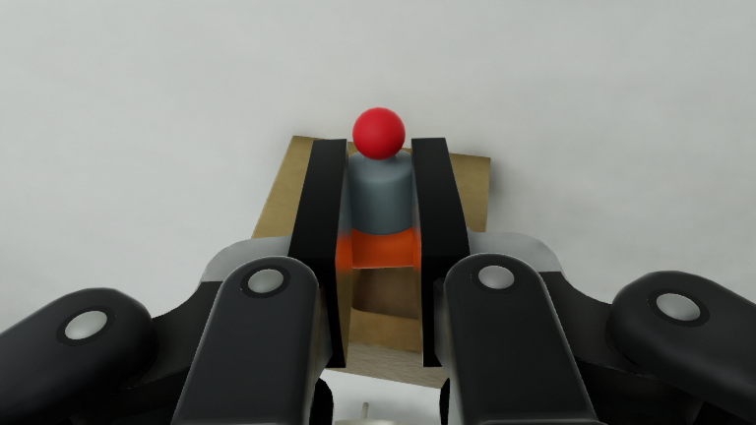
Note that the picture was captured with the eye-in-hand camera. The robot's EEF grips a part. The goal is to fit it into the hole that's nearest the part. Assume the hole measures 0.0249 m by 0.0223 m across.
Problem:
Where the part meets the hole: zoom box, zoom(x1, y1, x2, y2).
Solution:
zoom(180, 0, 590, 410)
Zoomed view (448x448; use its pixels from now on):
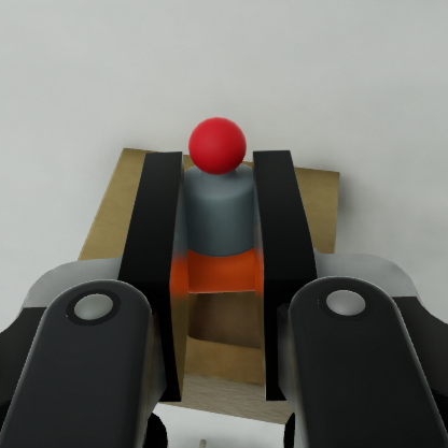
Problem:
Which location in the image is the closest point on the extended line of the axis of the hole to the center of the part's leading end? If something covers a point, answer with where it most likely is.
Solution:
[240, 254]
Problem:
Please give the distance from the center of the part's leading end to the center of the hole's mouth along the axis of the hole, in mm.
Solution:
15.1 mm
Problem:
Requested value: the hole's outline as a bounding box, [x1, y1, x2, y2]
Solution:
[178, 243, 295, 353]
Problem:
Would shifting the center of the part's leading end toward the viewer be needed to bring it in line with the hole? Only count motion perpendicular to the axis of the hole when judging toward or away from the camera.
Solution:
No
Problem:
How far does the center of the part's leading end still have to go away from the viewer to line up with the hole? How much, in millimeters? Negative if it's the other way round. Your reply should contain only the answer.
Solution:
3.1
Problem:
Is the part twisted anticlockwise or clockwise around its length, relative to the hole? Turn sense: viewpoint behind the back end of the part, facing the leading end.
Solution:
Anticlockwise
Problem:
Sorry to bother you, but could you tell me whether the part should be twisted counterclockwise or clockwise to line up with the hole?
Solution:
Clockwise
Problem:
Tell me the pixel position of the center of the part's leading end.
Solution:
[222, 267]
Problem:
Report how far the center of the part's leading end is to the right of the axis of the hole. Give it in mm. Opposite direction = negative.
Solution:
-3.6
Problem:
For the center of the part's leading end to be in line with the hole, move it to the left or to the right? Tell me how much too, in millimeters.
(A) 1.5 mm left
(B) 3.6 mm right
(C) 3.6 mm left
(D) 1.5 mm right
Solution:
B
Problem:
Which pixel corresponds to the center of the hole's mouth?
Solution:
[239, 294]
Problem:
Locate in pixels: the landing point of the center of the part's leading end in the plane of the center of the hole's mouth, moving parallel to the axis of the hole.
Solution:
[222, 306]
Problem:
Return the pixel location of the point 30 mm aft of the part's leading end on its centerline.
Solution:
[215, 124]
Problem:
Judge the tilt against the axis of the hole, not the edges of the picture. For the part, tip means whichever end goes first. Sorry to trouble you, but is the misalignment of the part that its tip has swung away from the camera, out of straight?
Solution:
No
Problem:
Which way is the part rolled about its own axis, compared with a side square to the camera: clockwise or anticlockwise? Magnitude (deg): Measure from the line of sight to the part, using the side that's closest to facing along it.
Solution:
0 deg
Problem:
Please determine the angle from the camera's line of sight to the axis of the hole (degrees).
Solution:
31 deg
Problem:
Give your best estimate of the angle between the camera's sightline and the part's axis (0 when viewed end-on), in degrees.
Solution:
53 deg
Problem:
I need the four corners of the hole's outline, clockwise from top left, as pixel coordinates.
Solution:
[201, 243], [295, 255], [283, 353], [178, 336]
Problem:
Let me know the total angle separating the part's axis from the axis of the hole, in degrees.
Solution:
19 deg
